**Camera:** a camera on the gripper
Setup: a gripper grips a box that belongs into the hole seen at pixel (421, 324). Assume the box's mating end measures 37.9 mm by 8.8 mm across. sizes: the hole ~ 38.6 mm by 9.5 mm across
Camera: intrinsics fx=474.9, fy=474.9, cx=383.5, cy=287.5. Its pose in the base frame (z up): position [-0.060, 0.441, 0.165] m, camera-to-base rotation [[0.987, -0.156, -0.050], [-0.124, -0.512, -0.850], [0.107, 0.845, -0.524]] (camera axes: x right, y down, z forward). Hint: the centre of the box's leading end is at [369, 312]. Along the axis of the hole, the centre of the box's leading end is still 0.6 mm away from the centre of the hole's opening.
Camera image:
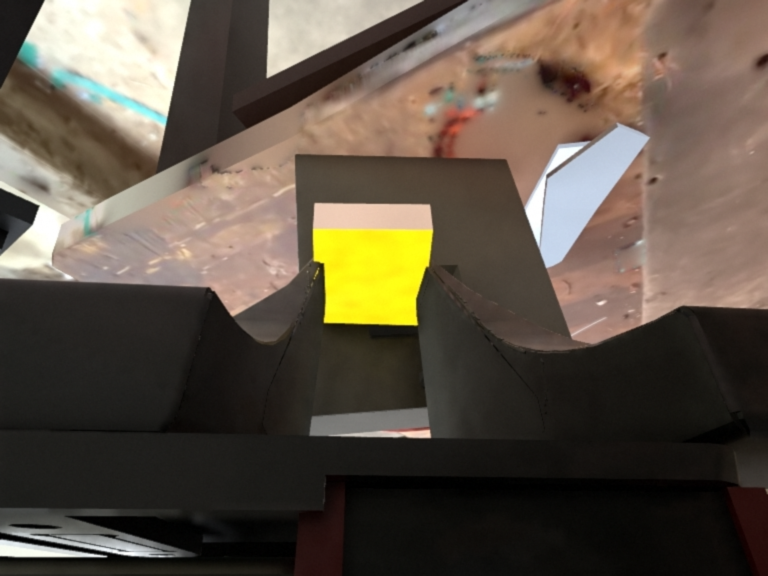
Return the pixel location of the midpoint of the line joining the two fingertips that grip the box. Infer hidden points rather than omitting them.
[373, 252]

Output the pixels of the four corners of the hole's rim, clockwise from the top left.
[366, 314], [469, 310], [475, 333], [369, 338]

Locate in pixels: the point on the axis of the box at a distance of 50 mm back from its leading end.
[387, 222]

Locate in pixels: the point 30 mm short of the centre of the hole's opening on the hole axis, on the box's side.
[441, 278]

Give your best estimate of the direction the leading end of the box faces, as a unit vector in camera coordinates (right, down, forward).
[-0.13, 0.53, 0.84]

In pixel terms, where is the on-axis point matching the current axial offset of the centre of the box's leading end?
[421, 323]

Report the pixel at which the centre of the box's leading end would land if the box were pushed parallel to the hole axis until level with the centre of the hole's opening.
[368, 313]

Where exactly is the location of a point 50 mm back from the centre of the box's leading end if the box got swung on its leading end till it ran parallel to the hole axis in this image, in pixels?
[390, 221]

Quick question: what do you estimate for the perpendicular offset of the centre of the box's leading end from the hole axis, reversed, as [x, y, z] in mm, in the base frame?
[18.0, -4.9, 4.9]

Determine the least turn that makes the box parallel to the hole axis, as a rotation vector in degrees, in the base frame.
[0, 0, -1]

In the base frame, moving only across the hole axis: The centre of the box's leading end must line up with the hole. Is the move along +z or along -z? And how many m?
+z, 0.0049 m

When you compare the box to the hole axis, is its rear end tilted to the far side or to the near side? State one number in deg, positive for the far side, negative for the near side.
0

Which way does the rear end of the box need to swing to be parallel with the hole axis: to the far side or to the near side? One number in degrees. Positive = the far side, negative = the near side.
0

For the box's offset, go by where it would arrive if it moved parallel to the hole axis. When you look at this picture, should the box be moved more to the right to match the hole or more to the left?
right

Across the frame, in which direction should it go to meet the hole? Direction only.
right

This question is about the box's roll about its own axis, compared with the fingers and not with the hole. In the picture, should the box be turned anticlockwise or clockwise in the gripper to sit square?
clockwise

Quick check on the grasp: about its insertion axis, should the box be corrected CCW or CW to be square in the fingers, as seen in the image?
CW

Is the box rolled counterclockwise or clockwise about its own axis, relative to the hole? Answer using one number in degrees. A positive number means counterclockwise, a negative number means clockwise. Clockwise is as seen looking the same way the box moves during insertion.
-5

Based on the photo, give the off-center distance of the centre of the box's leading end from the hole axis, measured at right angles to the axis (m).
0.0193 m
